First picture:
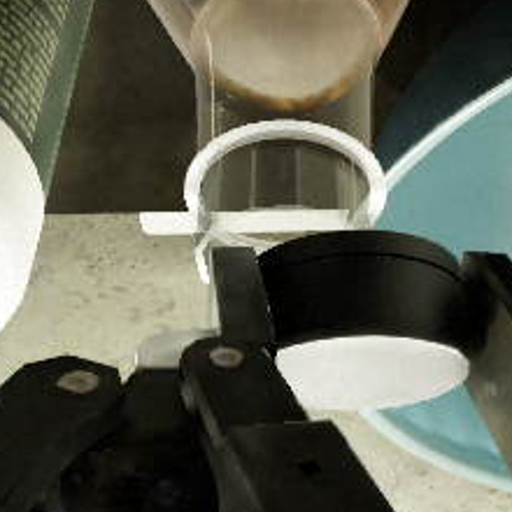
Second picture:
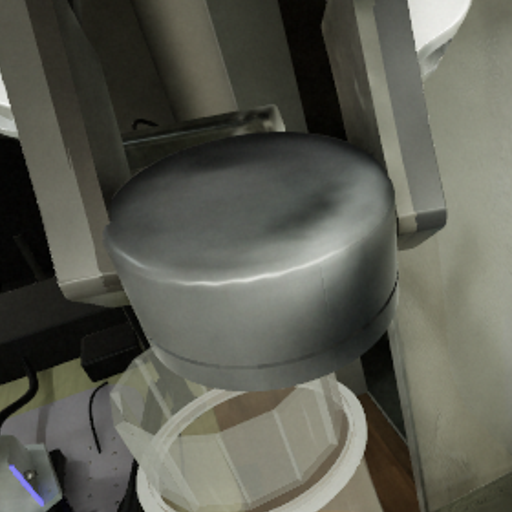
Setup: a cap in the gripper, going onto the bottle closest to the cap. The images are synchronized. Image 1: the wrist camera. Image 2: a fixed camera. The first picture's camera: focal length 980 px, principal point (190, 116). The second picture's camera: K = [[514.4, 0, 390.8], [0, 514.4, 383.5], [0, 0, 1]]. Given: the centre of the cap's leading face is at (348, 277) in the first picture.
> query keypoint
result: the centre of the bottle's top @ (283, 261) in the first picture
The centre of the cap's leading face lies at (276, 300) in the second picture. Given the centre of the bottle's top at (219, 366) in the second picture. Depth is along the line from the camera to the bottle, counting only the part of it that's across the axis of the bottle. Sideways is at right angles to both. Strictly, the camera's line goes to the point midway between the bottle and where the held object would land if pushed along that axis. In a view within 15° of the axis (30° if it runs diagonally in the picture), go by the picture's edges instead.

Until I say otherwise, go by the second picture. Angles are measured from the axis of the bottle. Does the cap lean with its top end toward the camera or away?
toward
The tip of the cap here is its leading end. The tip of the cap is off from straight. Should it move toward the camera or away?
toward
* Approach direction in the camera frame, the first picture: [0.07, -0.70, 0.71]
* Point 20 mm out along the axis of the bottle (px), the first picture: (282, 357)
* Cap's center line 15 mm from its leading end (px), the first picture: (356, 359)
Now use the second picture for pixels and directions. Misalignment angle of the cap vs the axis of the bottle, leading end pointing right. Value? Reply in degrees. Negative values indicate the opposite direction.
-3
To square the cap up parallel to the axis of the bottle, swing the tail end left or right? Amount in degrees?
Left, 3°
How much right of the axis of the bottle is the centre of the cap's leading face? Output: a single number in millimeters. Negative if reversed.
11.5
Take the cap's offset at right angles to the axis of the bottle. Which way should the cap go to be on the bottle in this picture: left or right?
left
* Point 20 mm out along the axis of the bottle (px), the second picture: (165, 242)
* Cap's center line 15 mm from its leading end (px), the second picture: (257, 211)
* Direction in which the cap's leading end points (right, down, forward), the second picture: [0.01, 0.67, 0.74]
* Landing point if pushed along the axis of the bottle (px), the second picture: (286, 331)
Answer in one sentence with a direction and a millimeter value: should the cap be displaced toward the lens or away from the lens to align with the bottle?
It should be displaced 3.5 mm toward the lens.
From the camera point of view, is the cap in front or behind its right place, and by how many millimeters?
Behind, 3.5 mm
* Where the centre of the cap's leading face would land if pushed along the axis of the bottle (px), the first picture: (347, 251)
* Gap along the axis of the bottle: 5.8 mm
